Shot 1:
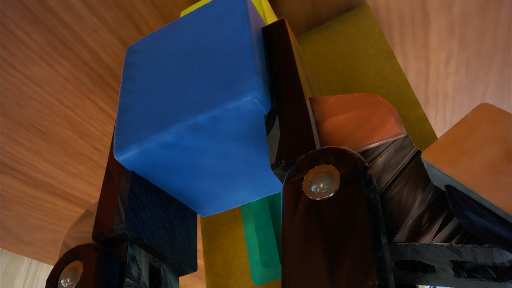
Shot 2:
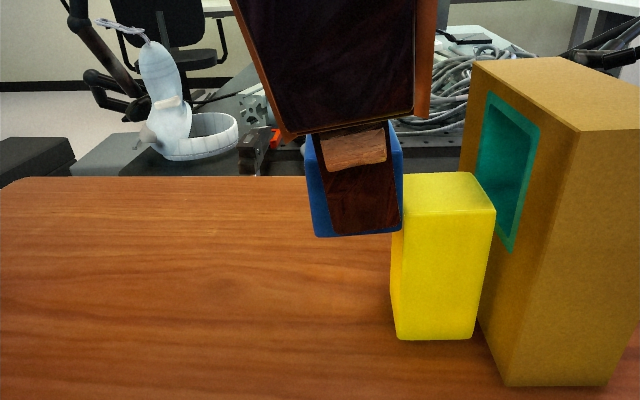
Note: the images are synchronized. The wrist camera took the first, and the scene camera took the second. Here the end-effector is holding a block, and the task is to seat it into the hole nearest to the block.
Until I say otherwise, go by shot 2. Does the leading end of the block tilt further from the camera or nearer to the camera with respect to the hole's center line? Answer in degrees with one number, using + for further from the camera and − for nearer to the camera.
0
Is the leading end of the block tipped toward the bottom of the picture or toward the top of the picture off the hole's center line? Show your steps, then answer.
Leading end at (396, 172)
30 mm back along its center line: (310, 179)
If it were straight, that would be at (310, 175)
The difference has a component of 4.2 px toward the bottom of the picture
At about 2.84 px/mm, that's 4.2 / 2.84 = 1.5 mm
Its rear end leans asin(1.5 / 30) = 3° that way, so its leading end points toward the top of the picture
Answer: up
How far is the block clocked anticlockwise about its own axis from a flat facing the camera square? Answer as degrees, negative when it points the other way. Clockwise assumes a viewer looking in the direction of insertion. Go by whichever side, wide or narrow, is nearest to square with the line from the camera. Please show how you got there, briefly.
Across its leading end, its midline runs from (396, 208) to (396, 131)
Square to the camera, that would run from (399, 216) to (392, 127)
So it's rolled about 29° clockwise
Answer: -29
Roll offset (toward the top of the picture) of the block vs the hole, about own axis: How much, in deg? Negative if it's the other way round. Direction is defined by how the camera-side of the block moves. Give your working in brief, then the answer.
Across its leading end, its midline runs from (396, 208) to (396, 131)
Matched to the hole, that would run from (396, 209) to (396, 130)
So it's rolled about 2° toward the bottom of the picture
Answer: -2
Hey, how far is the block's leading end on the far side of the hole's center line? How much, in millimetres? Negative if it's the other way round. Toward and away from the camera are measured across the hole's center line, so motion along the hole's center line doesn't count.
-0.4
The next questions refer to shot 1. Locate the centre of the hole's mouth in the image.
(302, 197)
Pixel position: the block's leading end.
(251, 145)
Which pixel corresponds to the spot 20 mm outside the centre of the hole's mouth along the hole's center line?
(277, 170)
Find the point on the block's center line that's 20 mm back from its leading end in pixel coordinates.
(207, 98)
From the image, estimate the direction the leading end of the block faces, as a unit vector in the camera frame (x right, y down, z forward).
[0.45, 0.49, 0.74]
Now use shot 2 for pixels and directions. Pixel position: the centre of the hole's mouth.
(498, 167)
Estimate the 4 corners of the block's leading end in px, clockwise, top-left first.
(389, 114), (404, 150), (403, 233), (390, 188)
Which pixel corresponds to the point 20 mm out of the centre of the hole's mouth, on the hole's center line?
(440, 170)
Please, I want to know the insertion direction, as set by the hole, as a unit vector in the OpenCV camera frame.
[1.00, -0.03, -0.05]
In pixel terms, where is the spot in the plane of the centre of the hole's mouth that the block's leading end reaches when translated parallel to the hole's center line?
(499, 168)
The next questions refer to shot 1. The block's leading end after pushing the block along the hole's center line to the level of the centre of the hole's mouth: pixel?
(301, 197)
